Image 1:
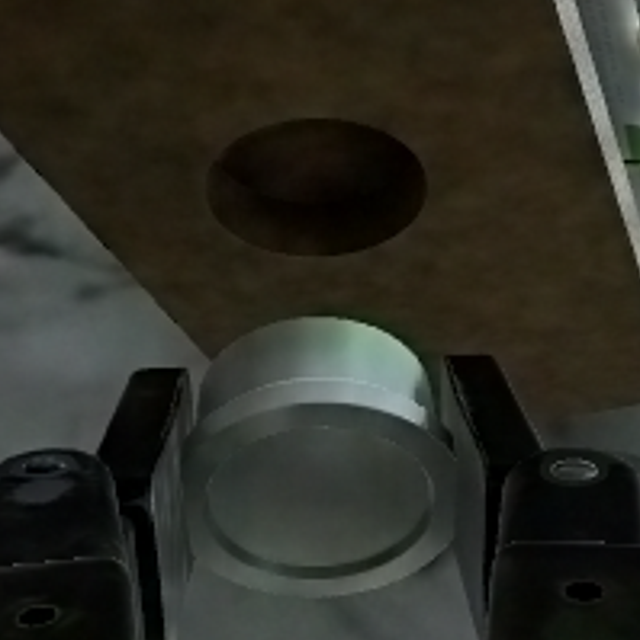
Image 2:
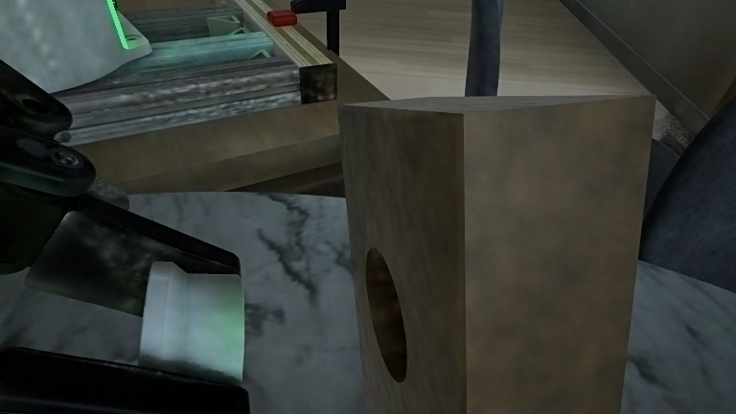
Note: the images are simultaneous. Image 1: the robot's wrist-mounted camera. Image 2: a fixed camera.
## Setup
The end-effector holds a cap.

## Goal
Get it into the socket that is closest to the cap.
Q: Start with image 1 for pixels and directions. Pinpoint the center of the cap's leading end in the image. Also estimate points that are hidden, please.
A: (314, 402)
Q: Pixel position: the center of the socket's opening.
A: (316, 192)
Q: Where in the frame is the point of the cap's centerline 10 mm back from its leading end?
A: (317, 462)
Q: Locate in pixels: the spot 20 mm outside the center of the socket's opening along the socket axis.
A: (317, 313)
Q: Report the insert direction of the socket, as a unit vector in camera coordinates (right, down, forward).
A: [-0.01, -0.83, 0.56]
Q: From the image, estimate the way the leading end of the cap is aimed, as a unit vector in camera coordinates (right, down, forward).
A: [-0.04, -0.64, 0.77]
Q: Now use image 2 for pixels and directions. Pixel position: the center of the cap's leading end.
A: (235, 342)
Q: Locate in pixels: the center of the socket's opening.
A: (383, 312)
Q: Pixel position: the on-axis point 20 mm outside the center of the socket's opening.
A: (297, 331)
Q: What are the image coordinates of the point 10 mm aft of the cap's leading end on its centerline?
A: (184, 345)
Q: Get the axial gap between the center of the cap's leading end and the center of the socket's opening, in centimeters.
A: 3.32
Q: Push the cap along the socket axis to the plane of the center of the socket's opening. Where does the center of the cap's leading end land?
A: (382, 311)
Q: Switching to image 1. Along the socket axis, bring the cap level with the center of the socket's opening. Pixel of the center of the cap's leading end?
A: (312, 193)
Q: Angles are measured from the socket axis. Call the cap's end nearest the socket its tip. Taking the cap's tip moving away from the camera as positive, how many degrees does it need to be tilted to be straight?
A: -16°
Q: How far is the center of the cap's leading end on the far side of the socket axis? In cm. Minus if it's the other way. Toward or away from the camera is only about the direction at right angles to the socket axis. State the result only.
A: 0.01
